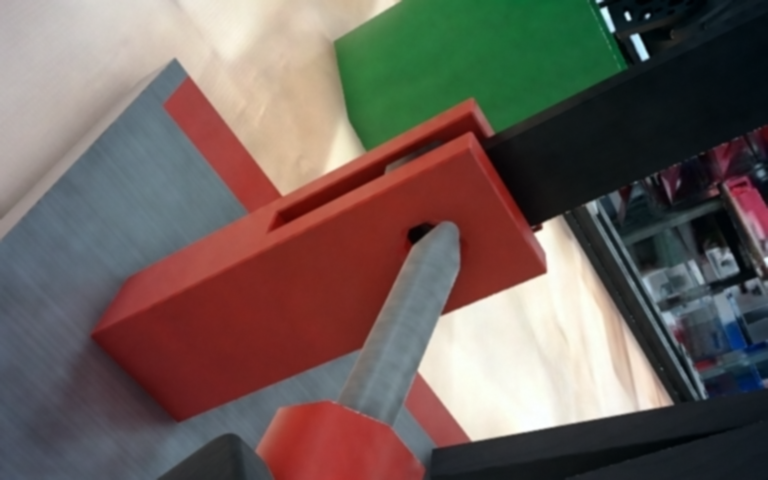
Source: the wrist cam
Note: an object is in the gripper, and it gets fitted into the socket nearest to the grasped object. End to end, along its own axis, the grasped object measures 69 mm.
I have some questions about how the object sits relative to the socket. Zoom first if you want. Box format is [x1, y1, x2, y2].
[200, 10, 620, 430]
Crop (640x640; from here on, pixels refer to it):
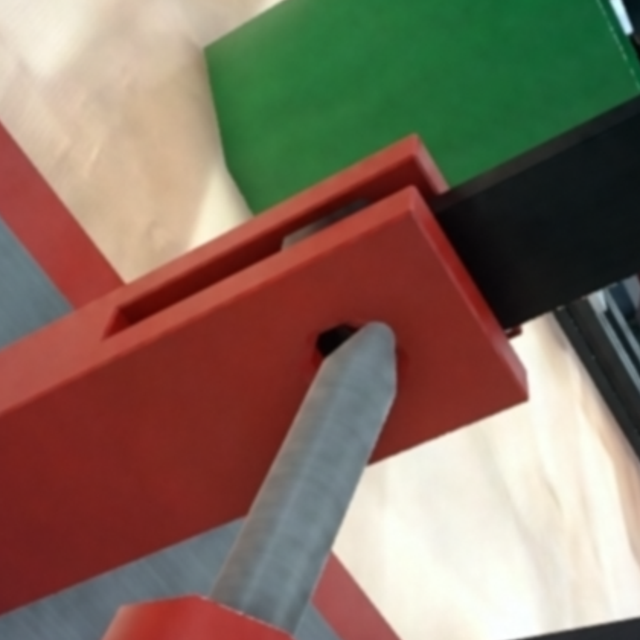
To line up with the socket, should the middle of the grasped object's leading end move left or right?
left
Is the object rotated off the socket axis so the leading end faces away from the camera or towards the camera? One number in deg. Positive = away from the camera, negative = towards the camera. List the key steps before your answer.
Leading end at (379, 332)
20 mm back along its center line: (297, 515)
If it were straight, that would be at (366, 497)
The difference has a component of 32.0 px away from the camera
At about 11.36 px/mm, that's 32.0 / 11.36 = 2.8 mm
Its rear end leans asin(2.8 / 20) = 8° that way, so its leading end points towards the camera
=> -8
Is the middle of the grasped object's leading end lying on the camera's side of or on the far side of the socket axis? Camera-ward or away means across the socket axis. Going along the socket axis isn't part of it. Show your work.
Leading end at (379, 332), socket at (353, 364)
Gap along the axis ≈ 8.2 mm
Pushed straight in, it lands at (384, 280)
Its miss has a component of 85.8 px towards the camera
Scale that way ≈ 9.65 px/mm
Offset = 85.8 / 9.65 = 8.9 mm
=> camera's side
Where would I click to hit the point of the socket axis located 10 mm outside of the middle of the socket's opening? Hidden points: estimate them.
(346, 432)
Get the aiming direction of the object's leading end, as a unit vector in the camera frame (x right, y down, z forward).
[0.34, -0.63, 0.70]
